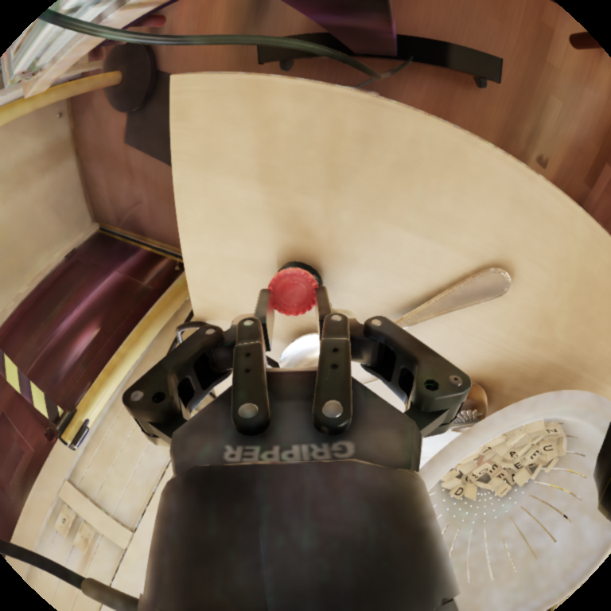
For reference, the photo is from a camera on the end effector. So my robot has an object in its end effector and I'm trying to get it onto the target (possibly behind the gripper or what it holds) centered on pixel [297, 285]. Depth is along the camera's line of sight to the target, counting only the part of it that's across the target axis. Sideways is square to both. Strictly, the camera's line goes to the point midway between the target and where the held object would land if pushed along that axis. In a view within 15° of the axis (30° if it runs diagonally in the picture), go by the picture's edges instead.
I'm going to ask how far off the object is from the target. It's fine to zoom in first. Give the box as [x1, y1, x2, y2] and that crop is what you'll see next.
[220, 220, 330, 330]
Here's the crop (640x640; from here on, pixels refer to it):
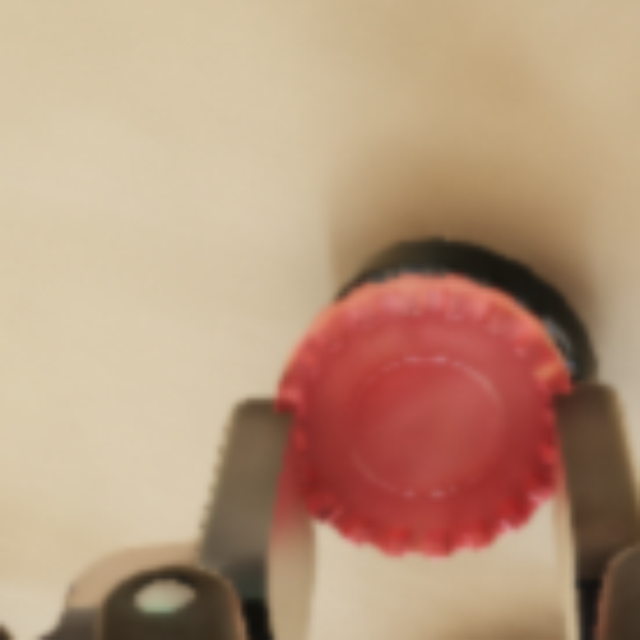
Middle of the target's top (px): (450, 379)
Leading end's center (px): (424, 409)
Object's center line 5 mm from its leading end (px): (425, 431)
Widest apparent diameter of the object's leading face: 296 px
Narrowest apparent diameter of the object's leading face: 263 px
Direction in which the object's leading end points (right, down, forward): [-0.06, -0.50, 0.87]
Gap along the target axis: 9 mm
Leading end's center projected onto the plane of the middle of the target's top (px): (452, 355)
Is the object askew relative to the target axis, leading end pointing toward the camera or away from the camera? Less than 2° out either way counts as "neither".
Away
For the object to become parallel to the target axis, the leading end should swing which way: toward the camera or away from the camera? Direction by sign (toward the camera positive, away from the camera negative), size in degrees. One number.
23
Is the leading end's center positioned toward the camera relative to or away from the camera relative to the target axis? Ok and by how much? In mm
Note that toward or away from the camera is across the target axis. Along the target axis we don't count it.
Toward, 4 mm
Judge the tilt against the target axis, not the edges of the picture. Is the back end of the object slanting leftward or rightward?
It slants rightward.
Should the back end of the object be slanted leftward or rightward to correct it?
It should be slanted leftward.
